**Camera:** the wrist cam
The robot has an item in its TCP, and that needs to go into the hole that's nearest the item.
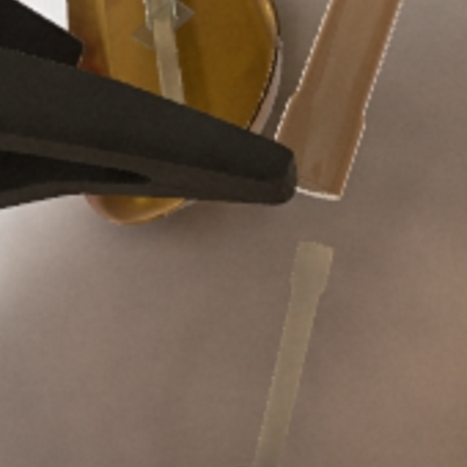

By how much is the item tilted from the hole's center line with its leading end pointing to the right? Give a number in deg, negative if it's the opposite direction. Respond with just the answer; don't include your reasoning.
-4

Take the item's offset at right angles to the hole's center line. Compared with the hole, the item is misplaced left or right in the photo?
Right

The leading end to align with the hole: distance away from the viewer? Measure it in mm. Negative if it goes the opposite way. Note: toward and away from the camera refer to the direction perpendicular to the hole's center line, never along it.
-3

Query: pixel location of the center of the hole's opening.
(302, 183)

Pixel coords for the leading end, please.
(316, 243)

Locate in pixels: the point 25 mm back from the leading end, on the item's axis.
(271, 445)

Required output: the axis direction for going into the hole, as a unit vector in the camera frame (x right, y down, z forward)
[0.29, -0.96, -0.05]

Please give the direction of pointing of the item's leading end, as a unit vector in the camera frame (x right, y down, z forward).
[0.21, -0.97, -0.13]

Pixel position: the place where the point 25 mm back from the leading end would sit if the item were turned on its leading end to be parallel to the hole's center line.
(256, 446)

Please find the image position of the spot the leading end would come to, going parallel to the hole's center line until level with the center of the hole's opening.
(330, 196)
